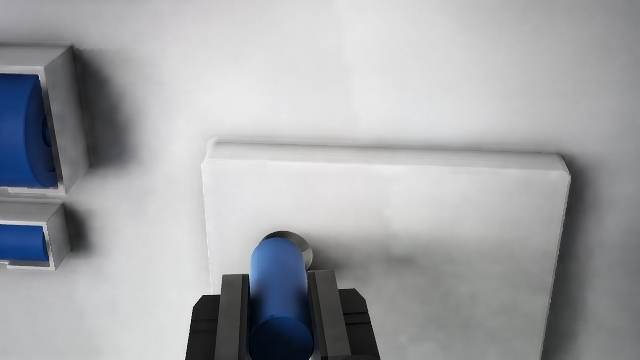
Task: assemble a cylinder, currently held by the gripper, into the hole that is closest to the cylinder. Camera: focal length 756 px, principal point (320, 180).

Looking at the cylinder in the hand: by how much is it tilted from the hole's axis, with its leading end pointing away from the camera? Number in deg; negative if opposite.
11.2

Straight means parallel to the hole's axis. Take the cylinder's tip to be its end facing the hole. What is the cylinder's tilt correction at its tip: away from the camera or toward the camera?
The tip needs 11.2° toward the camera.

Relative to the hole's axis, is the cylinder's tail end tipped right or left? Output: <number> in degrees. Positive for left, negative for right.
-6.6

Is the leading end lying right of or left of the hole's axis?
left

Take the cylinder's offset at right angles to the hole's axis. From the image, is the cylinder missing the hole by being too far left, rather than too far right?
Yes

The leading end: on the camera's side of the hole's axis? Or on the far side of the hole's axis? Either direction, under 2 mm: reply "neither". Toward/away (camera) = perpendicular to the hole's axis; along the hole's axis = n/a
neither

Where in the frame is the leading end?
(277, 261)

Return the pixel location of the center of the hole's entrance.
(284, 255)

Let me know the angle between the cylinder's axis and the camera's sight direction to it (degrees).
23.6°

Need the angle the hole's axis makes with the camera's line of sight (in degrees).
33.4°

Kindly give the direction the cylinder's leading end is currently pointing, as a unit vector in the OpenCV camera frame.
[-0.07, -0.30, 0.95]

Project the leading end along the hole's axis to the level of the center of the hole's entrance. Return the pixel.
(278, 254)
